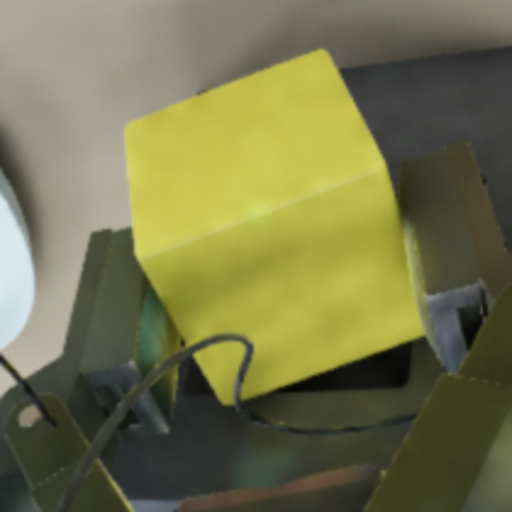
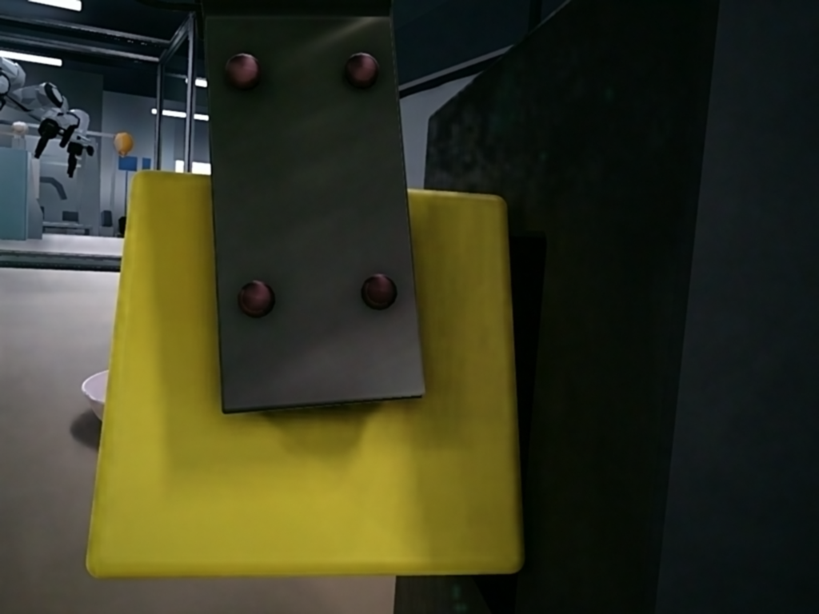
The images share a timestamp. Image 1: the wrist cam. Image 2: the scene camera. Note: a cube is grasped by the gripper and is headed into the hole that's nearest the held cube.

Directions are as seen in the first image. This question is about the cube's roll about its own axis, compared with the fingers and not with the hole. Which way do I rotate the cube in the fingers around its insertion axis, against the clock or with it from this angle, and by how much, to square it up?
With the clock, 10°

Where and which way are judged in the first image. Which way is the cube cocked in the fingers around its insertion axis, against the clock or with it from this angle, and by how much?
Against the clock, 10°

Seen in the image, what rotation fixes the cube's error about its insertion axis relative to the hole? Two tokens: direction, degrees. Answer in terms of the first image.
clockwise 22

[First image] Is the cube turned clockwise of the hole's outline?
No.
